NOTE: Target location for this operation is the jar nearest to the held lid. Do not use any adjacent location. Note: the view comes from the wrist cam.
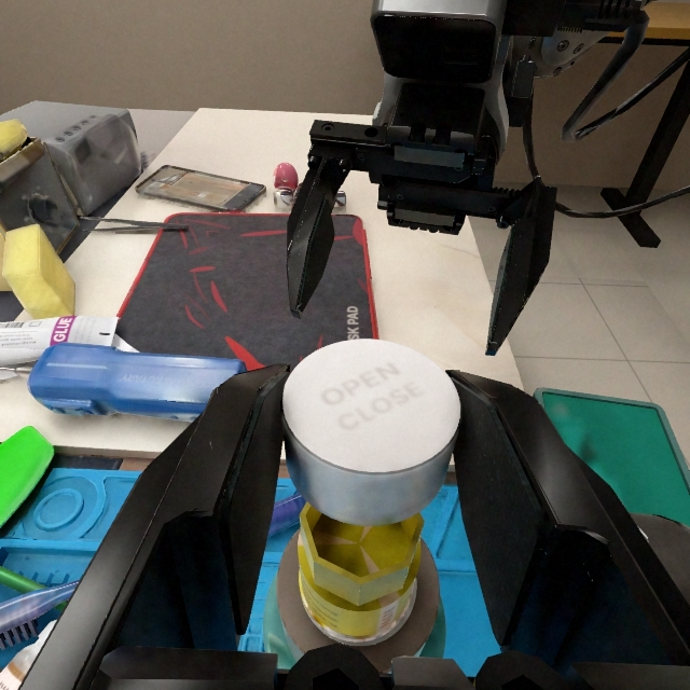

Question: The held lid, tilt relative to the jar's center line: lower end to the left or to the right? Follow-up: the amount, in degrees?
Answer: 0°
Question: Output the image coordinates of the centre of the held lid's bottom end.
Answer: x=366, y=449
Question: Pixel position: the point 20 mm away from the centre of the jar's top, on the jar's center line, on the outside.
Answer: x=365, y=474
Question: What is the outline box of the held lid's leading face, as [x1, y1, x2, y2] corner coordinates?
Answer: [285, 390, 447, 526]
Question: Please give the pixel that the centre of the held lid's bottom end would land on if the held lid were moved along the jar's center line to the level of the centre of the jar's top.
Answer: x=361, y=503
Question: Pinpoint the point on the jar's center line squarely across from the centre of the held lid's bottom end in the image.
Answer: x=366, y=464
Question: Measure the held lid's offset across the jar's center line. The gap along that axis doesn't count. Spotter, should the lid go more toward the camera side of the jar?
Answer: Yes
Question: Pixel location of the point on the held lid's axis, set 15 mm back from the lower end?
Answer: x=370, y=402
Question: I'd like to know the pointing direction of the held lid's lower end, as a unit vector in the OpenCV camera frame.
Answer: [-0.02, 0.75, 0.66]
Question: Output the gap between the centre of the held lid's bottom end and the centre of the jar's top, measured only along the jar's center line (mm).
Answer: 23.7 mm
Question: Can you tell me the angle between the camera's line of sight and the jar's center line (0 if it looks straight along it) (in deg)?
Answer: 26°
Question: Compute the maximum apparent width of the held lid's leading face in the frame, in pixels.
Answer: 162 px
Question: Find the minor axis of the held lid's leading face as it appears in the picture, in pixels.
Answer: 134 px
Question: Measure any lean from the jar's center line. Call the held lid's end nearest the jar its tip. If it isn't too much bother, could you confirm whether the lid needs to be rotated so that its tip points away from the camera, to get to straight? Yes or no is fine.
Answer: Yes
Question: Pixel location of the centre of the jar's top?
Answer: x=361, y=517
